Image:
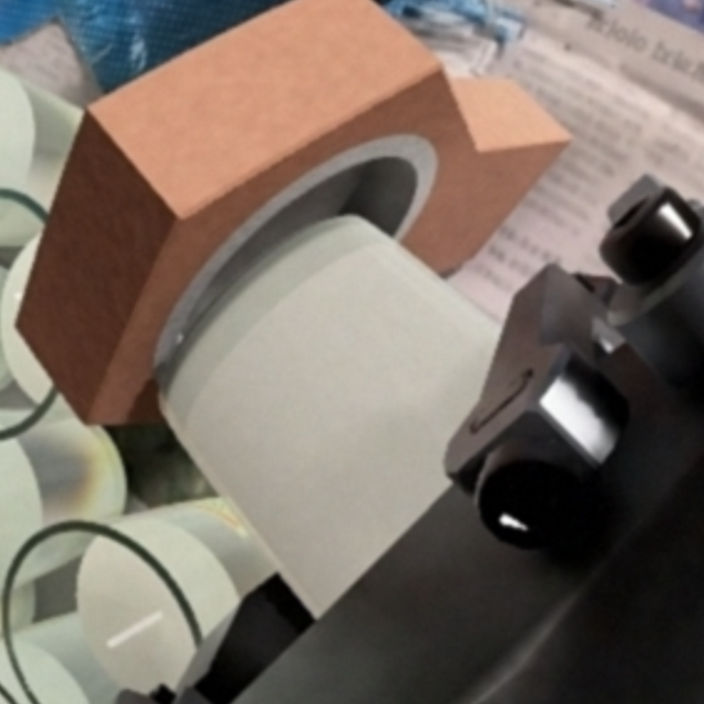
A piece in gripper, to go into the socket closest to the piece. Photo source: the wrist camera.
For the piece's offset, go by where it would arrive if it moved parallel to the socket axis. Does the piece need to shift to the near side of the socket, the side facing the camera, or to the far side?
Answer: far
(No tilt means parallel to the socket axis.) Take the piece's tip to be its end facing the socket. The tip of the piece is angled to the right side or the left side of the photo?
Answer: It is angled to the left side.
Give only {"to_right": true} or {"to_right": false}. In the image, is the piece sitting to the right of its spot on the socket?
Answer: {"to_right": false}
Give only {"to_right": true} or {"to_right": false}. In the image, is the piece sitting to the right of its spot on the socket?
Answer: {"to_right": false}
